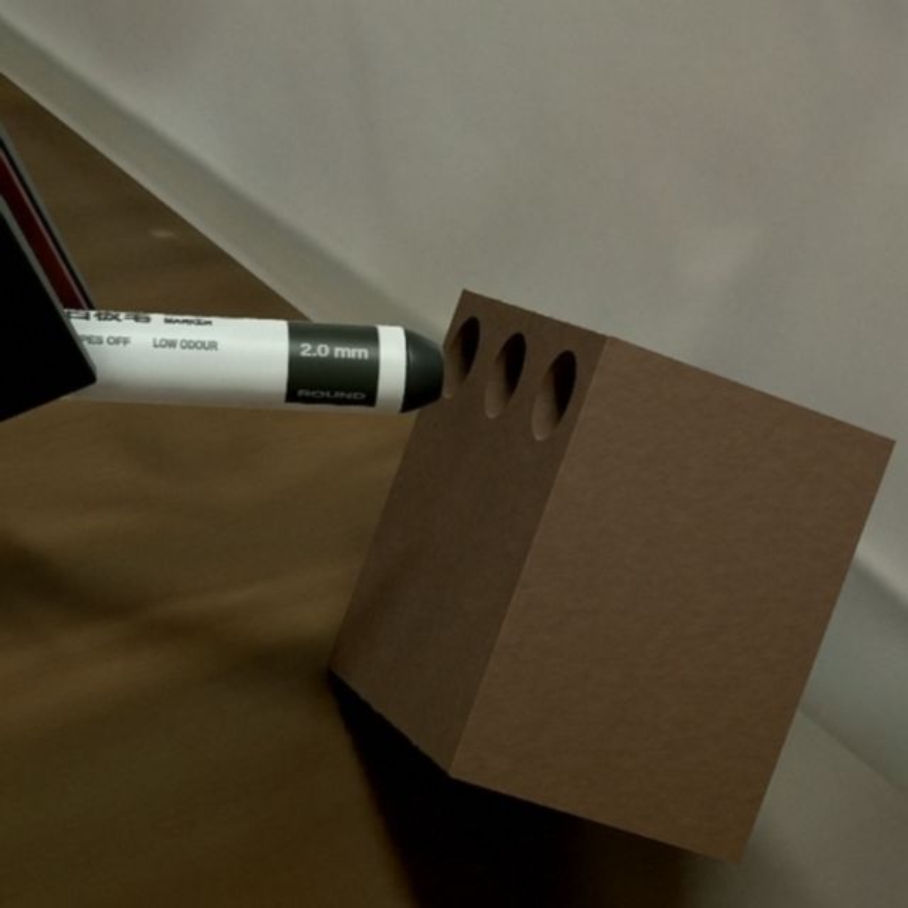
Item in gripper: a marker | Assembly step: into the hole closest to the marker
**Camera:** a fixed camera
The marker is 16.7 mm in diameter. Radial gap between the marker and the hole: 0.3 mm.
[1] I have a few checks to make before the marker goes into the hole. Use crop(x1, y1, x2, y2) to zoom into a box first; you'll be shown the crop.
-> crop(180, 150, 670, 640)
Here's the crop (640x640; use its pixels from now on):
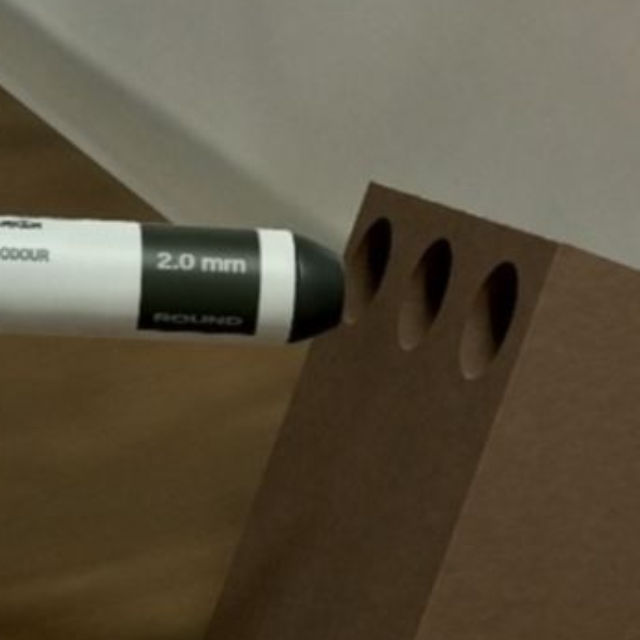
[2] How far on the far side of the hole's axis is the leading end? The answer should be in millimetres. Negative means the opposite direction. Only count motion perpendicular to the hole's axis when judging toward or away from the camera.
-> -7.2
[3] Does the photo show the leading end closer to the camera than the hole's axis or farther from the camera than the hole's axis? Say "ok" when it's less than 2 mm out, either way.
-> Closer
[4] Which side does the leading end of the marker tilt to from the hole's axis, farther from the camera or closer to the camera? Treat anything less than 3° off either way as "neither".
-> Closer
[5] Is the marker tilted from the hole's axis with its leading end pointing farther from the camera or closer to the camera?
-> Closer
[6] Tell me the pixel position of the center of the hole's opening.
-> [424, 293]
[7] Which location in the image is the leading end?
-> [340, 290]
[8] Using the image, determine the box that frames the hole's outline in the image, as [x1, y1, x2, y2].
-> [397, 238, 452, 349]
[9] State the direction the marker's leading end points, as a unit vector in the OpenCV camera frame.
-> [0.99, 0.04, 0.15]
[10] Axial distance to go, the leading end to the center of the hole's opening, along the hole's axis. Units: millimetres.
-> 14.8 mm
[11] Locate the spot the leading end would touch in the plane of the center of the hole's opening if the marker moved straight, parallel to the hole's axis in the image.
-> [431, 323]
